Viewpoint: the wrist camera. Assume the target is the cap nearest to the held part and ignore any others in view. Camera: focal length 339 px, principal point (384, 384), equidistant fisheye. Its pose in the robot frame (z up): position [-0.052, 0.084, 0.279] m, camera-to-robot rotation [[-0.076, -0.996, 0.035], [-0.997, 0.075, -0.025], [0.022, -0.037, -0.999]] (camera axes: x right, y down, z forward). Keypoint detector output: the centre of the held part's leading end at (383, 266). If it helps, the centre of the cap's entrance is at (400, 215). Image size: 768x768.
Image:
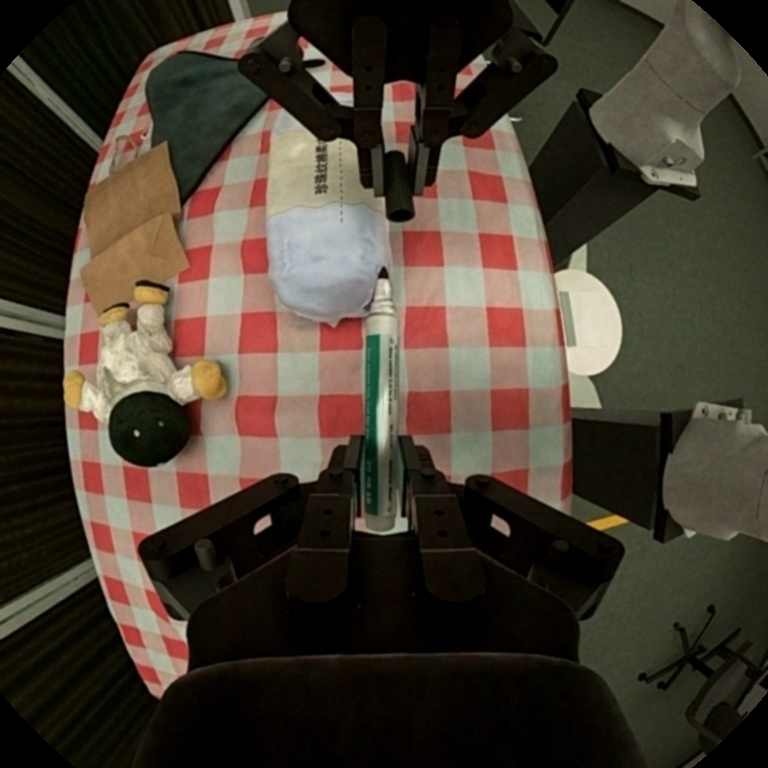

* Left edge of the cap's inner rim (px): (388, 216)
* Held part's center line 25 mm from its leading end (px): (383, 315)
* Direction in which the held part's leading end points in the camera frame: [0.01, -1.00, 0.03]
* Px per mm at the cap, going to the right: 1.8
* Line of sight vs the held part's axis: 68 degrees
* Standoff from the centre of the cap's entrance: 32.9 mm
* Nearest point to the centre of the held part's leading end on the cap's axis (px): (406, 270)
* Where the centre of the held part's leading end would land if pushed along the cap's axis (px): (378, 210)
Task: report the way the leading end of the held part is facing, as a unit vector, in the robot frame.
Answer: [1.00, -0.09, 0.00]
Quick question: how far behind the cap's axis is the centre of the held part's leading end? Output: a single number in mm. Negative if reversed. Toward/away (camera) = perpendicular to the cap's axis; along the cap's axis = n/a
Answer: -8.0
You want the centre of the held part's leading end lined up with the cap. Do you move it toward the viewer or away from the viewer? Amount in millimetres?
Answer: 8.0 mm away
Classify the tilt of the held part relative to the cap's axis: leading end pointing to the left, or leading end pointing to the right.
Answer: Right
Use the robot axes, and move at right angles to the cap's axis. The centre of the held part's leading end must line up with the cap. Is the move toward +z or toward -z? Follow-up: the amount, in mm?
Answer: 7.0 mm -z
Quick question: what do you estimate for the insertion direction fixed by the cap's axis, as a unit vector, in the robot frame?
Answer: [1.00, 0.00, 0.00]
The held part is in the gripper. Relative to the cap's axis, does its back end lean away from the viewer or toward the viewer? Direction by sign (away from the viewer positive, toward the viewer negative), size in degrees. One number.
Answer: -1
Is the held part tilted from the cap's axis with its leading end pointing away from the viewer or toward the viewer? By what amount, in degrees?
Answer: 1 degree away
